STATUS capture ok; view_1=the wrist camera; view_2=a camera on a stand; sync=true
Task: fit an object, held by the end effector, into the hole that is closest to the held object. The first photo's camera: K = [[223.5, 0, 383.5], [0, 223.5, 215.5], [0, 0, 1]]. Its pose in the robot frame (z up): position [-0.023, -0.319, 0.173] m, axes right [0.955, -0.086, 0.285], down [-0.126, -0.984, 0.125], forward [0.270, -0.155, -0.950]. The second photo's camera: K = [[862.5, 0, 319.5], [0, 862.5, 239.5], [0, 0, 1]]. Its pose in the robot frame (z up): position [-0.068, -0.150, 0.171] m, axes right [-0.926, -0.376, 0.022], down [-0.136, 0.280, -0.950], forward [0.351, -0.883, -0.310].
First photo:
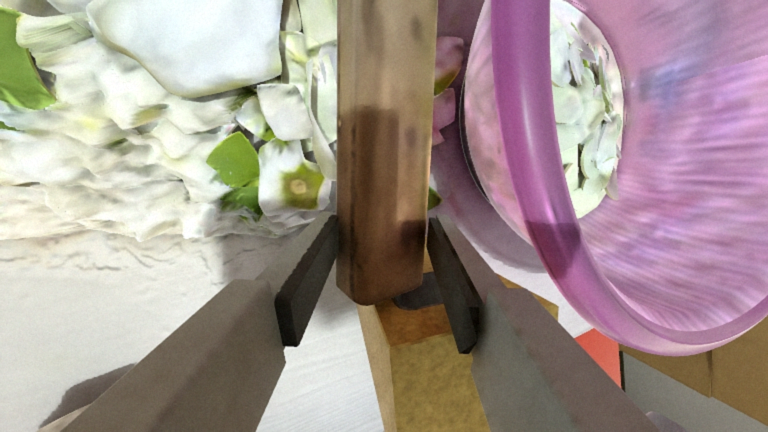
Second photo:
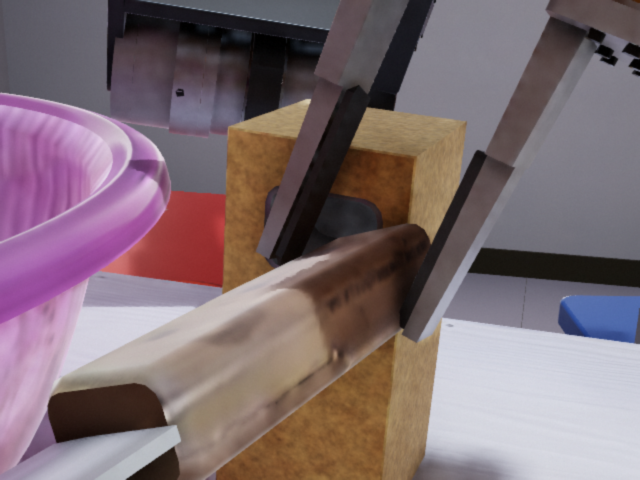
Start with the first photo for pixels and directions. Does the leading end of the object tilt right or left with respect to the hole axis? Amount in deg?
7° left

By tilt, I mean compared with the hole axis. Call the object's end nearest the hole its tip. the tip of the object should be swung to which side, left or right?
right

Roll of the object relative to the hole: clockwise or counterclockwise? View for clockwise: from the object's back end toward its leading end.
Counterclockwise
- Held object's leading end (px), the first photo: (379, 285)
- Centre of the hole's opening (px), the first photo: (431, 286)
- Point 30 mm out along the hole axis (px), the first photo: (427, 211)
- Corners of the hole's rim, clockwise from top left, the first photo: (385, 281), (452, 268), (486, 292), (402, 310)
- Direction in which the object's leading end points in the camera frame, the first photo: [-0.03, 0.99, 0.16]
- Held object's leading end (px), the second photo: (385, 269)
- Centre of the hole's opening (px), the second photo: (320, 236)
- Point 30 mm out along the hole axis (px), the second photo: (275, 269)
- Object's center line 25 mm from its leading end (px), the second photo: (343, 295)
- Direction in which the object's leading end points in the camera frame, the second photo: [0.47, -0.22, 0.85]
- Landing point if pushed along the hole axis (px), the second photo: (387, 267)
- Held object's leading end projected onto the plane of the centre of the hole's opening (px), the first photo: (379, 290)

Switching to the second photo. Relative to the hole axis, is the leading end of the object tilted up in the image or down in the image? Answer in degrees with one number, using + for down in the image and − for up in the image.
3

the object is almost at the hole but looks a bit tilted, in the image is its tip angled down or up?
its tip is angled down.

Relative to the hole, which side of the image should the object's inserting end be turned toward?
Left
